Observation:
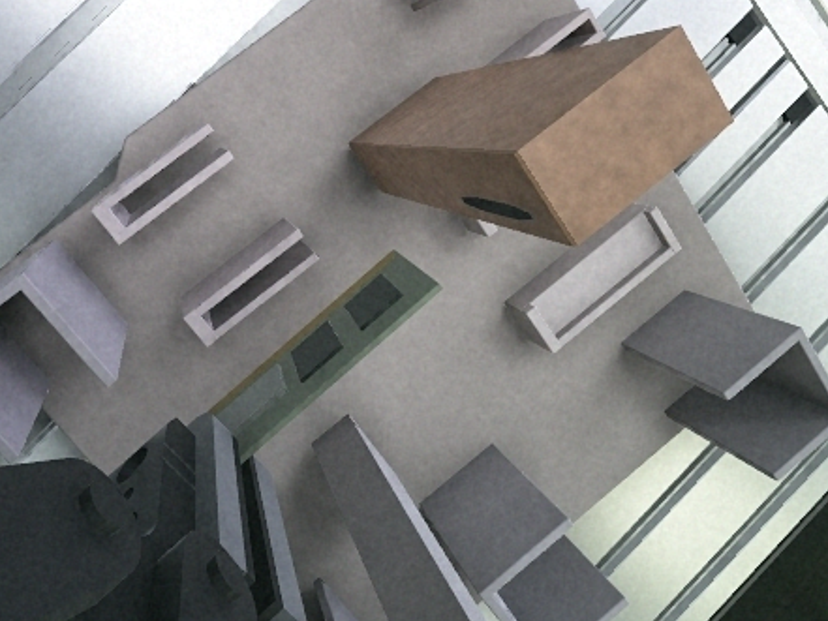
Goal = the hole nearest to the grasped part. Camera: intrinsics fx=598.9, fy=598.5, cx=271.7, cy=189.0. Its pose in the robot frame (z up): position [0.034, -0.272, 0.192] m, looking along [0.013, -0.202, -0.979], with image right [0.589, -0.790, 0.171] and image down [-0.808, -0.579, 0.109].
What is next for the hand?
Swing the grasped part's tail end 3° toward the top of the picture and 6° nearer to the camera, pivoting on its leading end. Move the grasped part 0.38 cm further from the camera. Then push it straight in.
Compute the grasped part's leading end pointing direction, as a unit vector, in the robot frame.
[0.98, -0.21, 0.07]
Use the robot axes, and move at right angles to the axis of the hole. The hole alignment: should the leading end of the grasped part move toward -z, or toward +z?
-z
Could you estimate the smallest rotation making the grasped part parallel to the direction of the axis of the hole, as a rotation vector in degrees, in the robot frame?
[1, 4, -5]
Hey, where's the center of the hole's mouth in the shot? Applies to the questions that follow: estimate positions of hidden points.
(493, 207)
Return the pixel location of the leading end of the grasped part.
(416, 266)
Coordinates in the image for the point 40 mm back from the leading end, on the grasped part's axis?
(259, 403)
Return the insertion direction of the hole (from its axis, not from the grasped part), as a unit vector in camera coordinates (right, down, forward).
[0.80, -0.60, 0.07]
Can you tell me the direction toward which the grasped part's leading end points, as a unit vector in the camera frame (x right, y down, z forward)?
[0.75, -0.66, -0.01]
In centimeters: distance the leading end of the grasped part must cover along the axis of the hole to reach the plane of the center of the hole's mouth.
2.04 cm
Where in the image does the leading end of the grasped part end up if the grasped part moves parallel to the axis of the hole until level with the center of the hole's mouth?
(498, 202)
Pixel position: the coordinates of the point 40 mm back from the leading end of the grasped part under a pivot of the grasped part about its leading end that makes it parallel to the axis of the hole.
(249, 396)
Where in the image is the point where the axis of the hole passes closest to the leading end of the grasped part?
(413, 269)
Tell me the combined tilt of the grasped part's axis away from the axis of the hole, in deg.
6°
